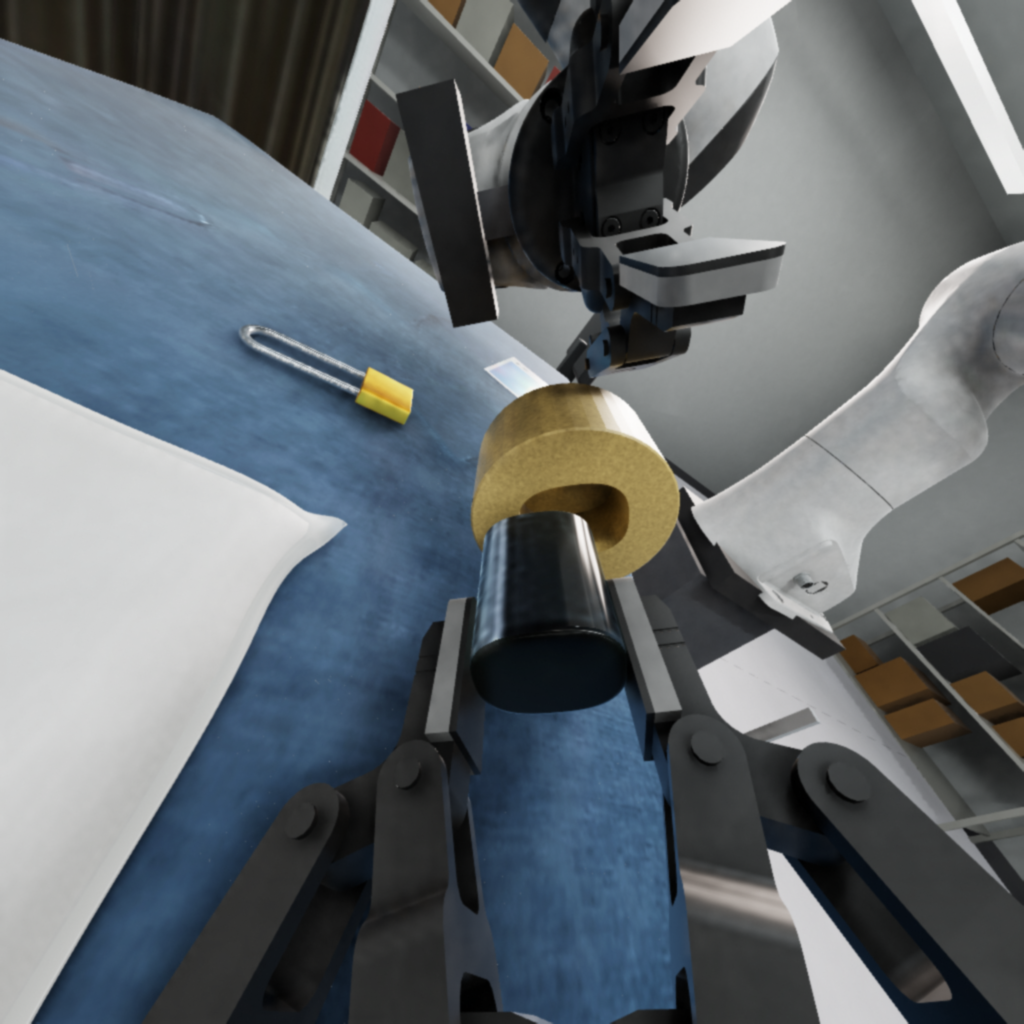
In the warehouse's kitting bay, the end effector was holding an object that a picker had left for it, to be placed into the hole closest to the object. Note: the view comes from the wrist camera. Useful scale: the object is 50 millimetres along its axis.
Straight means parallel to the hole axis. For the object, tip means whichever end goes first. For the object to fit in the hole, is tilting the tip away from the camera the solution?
No

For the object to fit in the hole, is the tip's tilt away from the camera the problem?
Yes

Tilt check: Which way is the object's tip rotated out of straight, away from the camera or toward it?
The tip is rotated 6° away from the camera.

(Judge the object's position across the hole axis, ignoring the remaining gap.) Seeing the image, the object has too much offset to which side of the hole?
The left

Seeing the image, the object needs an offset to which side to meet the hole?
The right

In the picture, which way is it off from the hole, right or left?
left

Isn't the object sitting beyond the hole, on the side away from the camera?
Yes

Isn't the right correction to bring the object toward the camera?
Yes
